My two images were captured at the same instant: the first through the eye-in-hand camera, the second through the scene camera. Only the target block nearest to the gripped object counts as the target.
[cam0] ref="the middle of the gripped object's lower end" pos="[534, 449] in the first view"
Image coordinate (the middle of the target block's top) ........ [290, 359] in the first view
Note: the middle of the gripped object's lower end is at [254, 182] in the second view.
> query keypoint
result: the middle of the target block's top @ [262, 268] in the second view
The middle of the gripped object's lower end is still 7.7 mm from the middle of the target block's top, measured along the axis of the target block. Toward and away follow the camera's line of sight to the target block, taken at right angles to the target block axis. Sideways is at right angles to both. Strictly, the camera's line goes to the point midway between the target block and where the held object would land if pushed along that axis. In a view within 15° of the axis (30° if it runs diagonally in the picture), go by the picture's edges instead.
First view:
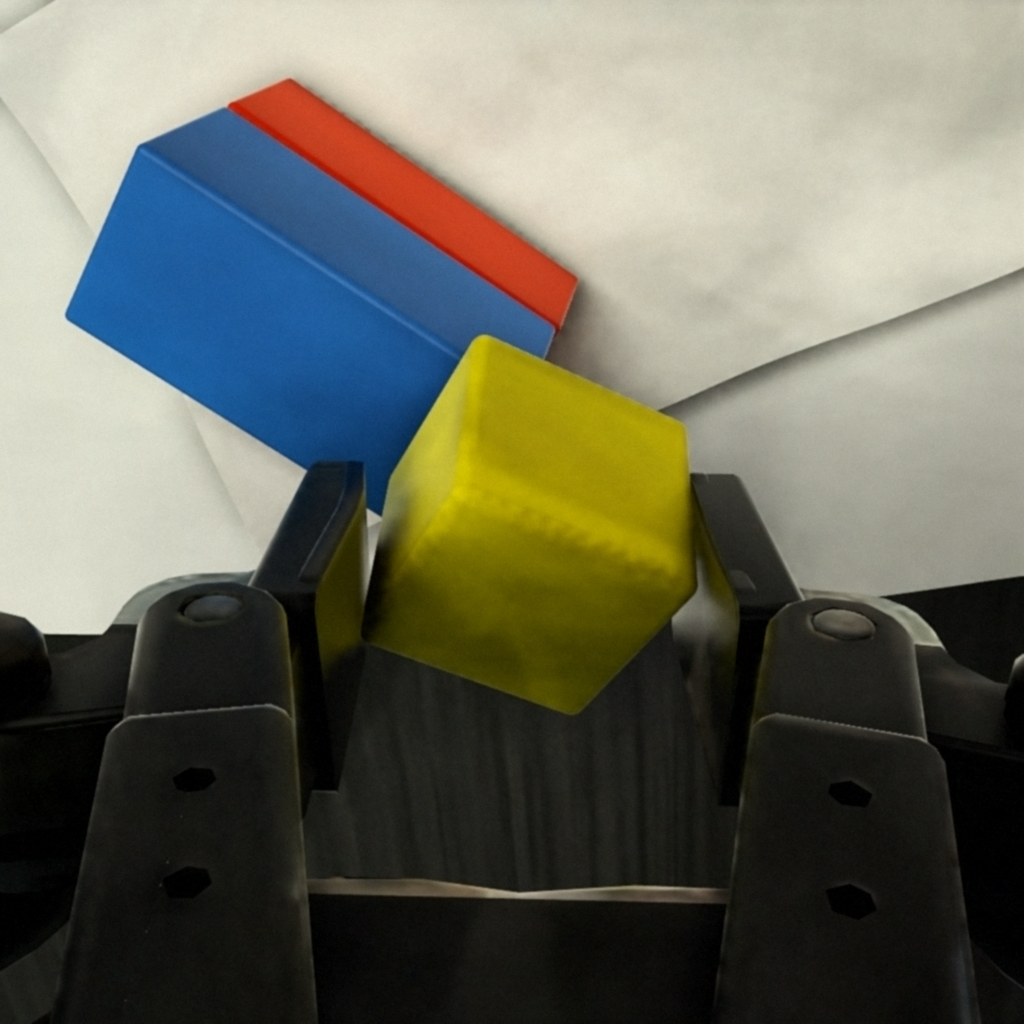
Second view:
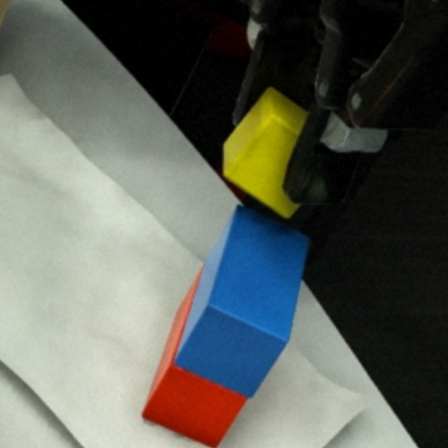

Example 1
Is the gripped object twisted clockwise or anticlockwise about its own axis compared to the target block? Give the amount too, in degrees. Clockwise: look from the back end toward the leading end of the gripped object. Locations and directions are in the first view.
4° anticlockwise

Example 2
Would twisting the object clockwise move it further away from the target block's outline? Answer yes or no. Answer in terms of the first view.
No

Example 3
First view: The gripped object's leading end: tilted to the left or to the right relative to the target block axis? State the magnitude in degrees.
13° left

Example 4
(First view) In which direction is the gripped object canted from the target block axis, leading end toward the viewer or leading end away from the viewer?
toward

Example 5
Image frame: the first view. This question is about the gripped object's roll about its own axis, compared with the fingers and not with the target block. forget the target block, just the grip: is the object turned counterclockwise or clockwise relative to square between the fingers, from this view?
clockwise
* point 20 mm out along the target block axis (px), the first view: [235, 419]
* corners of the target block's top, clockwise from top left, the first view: [136, 139], [531, 399], [424, 549], [58, 319]
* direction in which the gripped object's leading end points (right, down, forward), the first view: [0.06, -0.70, 0.71]
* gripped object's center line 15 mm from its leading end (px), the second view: [280, 150]
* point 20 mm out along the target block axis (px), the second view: [288, 224]
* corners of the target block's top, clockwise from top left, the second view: [237, 201], [311, 236], [290, 342], [207, 304]
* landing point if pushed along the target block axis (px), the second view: [244, 199]
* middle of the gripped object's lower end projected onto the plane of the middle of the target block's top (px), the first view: [542, 425]
